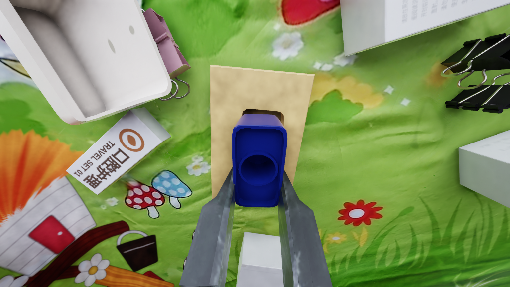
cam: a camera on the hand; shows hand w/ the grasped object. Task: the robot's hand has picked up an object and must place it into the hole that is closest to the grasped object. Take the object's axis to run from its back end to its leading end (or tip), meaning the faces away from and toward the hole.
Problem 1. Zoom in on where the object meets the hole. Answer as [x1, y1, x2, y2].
[180, 80, 300, 200]
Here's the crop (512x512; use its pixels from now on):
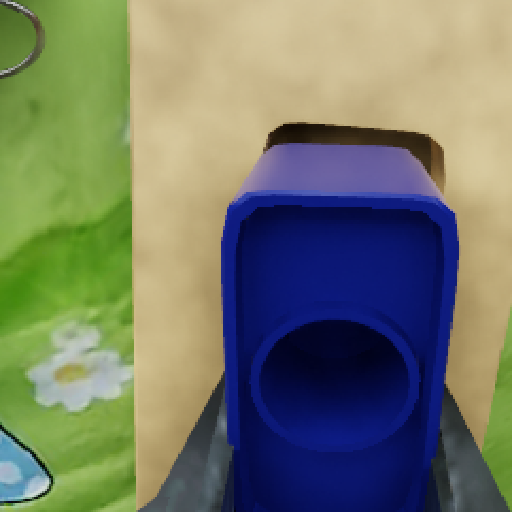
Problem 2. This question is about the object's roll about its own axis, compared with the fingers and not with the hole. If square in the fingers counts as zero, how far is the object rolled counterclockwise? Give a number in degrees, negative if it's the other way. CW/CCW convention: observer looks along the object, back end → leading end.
1
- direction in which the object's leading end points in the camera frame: [0.02, -0.42, 0.91]
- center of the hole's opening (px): [340, 292]
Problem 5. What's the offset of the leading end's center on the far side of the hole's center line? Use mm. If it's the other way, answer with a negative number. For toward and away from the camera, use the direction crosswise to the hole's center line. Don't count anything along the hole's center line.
0
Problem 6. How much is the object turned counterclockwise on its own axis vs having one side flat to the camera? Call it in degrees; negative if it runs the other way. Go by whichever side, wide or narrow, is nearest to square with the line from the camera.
-2
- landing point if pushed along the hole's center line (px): [334, 290]
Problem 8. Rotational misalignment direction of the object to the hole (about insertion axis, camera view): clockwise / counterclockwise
counterclockwise
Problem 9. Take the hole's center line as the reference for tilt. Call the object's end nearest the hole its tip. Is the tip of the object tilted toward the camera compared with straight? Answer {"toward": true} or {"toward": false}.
{"toward": true}
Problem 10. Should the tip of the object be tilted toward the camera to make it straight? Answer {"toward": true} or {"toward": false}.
{"toward": false}
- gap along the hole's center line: 2 mm
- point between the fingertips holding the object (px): [332, 360]
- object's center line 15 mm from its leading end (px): [334, 348]
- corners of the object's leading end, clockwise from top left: [254, 139], [426, 144], [401, 423], [259, 418]
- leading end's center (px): [334, 295]
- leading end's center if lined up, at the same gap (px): [340, 297]
